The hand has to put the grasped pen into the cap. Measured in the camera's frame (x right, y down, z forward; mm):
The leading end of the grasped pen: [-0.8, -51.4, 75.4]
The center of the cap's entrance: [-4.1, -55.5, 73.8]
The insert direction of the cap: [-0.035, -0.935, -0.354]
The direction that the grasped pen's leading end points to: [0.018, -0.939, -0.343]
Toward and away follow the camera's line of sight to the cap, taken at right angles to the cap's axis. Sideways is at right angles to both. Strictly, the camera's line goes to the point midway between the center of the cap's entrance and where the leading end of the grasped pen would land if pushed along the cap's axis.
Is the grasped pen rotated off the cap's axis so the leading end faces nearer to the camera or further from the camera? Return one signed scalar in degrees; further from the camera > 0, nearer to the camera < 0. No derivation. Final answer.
1
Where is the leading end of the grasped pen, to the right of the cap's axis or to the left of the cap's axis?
Right
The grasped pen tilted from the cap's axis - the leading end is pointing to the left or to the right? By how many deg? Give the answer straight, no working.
Right, 3 degrees
